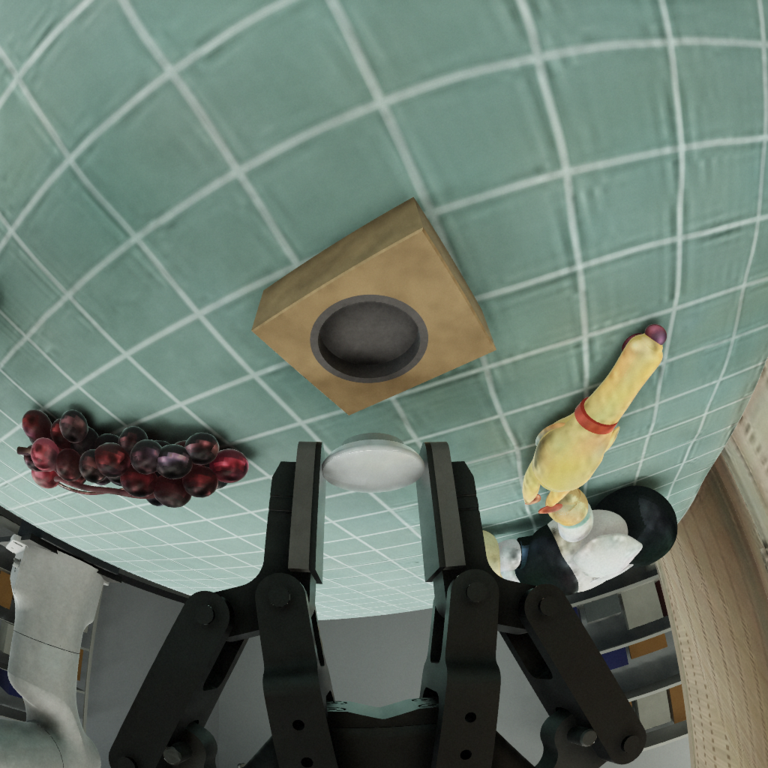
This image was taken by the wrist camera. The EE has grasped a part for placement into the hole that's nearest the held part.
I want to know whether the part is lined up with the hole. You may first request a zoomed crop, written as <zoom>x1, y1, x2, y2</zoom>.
<zoom>230, 260, 480, 510</zoom>
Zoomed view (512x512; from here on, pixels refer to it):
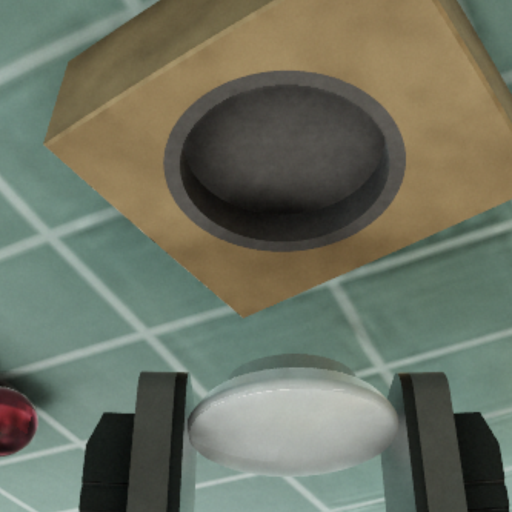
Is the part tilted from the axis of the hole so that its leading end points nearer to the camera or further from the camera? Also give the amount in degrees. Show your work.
If it were straight, the part would be seen about 57° from end-on
It's seen about 62° from end-on
Its tail end leans 62 - 57 = 5° further from the camera, so its leading end points nearer to the camera
=> 5 degrees nearer
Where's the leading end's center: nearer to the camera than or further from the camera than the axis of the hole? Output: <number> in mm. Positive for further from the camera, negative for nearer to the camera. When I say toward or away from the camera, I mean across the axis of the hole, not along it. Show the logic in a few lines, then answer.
Leading end at (291, 387), hole at (285, 170)
Gap along the axis ≈ 29.9 mm
Pushed straight in, it lands at (286, 235)
Its miss has a component of 65.8 px further from the camera
Scale that way ≈ 4.46 px/mm
Offset = 65.8 / 4.46 = 14.8 mm
=> +14.8
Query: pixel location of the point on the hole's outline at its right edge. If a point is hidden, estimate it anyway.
(389, 166)
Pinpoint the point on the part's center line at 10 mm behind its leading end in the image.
(293, 451)
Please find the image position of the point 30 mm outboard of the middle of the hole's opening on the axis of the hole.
(290, 326)
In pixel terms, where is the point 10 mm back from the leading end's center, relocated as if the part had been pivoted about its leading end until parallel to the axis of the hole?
(294, 448)
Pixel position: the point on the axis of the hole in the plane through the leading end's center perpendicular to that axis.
(290, 325)
